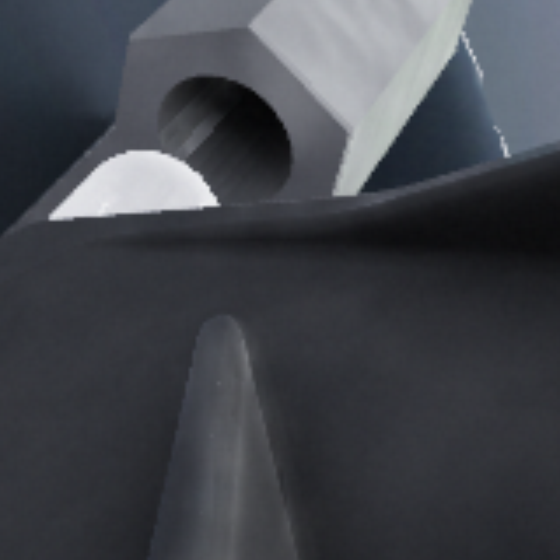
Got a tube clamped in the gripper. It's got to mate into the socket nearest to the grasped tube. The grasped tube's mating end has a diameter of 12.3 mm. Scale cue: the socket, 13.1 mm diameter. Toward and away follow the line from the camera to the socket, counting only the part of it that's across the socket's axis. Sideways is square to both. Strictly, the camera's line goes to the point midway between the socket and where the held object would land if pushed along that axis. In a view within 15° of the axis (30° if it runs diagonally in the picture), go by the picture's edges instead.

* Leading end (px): [186, 183]
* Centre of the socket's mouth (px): [223, 141]
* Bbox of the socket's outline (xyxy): [158, 75, 291, 205]
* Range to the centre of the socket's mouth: 13.0 cm
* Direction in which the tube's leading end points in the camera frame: [0.59, -0.57, 0.58]
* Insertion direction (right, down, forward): [0.48, -0.42, 0.77]
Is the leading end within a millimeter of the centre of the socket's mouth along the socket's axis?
No
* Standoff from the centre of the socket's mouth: 8 mm
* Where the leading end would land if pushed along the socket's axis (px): [229, 133]
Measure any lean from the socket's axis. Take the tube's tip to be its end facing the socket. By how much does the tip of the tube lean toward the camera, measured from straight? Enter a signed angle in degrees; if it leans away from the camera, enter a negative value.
15.0°
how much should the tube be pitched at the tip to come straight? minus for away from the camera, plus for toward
-15.0°
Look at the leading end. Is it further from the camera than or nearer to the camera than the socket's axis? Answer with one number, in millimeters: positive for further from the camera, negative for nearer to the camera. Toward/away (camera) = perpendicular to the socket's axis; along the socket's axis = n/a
-1
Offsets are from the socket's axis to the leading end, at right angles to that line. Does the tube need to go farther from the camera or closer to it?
Farther from the camera, by 1 mm.
